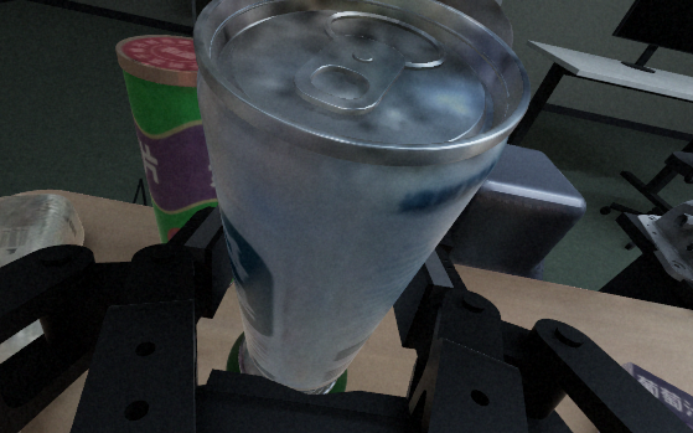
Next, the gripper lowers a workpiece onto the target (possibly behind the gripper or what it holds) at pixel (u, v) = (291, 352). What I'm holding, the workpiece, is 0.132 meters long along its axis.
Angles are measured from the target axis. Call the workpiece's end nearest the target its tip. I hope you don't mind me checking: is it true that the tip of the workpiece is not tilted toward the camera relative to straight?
Yes

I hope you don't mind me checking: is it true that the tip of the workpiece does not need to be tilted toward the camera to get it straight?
No

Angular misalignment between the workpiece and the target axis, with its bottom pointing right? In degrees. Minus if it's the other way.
1

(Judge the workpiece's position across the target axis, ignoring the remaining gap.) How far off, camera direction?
2.3 mm too far from the camera.

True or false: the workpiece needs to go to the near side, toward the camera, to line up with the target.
True
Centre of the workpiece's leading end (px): [301, 334]
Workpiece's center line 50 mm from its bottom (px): [312, 286]
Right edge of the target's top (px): [342, 364]
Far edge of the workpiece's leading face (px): [312, 287]
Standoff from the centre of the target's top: 14.8 mm
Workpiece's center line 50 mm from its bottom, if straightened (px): [319, 264]
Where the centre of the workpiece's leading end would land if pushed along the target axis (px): [298, 349]
